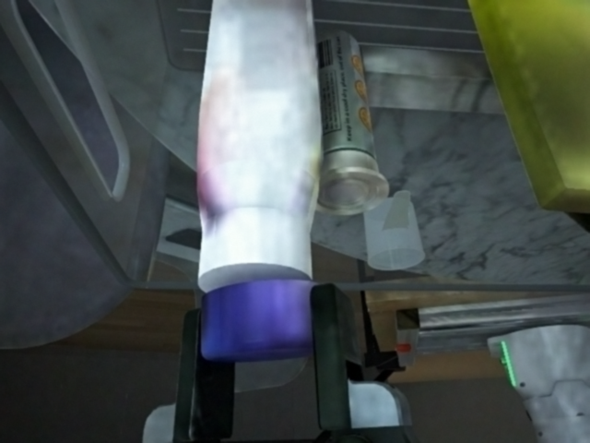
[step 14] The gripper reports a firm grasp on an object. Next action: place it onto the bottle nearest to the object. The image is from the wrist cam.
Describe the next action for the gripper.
Tilt the object's tail end 3° left and 5° towards the camera, pivoting on its leading end. Move the object 3 mm left. Then guide it straight on.
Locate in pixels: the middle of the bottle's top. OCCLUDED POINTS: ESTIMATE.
(255, 285)
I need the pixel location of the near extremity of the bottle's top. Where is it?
(255, 262)
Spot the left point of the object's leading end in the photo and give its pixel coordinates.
(201, 298)
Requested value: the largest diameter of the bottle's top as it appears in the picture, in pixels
115 px
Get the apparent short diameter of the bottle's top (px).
39 px
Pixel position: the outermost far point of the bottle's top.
(256, 302)
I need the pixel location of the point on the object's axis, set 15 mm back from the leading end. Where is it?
(267, 344)
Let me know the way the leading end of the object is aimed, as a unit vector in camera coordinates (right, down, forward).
[-0.08, -0.92, 0.39]
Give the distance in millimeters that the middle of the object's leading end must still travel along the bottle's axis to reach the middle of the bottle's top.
3 mm
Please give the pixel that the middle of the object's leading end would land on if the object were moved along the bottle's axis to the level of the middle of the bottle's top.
(265, 285)
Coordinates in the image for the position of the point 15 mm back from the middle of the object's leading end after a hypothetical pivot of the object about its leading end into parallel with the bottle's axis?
(265, 343)
